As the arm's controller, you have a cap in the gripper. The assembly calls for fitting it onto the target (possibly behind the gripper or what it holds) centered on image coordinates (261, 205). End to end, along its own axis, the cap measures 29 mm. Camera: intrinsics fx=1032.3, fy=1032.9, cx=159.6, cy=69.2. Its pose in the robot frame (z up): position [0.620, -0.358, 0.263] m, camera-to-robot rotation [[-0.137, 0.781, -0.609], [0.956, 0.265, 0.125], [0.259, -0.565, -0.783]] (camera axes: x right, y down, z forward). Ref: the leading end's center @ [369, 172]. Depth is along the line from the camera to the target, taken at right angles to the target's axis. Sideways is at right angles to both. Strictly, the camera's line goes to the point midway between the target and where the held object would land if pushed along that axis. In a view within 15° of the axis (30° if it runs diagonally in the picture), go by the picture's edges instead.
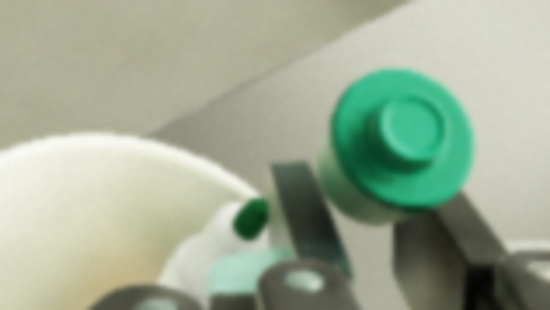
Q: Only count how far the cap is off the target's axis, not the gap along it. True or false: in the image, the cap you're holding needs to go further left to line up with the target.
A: True
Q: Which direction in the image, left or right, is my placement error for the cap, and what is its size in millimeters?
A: Right, 10 mm
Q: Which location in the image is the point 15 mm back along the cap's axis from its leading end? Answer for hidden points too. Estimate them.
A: [390, 147]
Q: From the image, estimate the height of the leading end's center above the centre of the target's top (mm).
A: 19
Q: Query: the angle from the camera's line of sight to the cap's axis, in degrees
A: 17
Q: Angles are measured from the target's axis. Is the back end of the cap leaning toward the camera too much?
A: Yes
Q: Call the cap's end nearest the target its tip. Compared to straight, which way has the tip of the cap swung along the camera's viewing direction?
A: Away from the camera
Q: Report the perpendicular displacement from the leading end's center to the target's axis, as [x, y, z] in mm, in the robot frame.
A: [-1.5, -10.6, 0.0]
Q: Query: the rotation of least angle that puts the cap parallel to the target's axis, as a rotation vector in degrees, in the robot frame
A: [-12, -19, 0]
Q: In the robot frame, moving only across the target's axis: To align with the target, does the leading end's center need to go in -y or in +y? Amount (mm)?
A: 11 mm -y
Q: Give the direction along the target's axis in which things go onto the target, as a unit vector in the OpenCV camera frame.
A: [-0.26, 0.57, 0.78]
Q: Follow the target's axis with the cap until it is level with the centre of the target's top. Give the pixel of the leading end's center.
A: [321, 228]
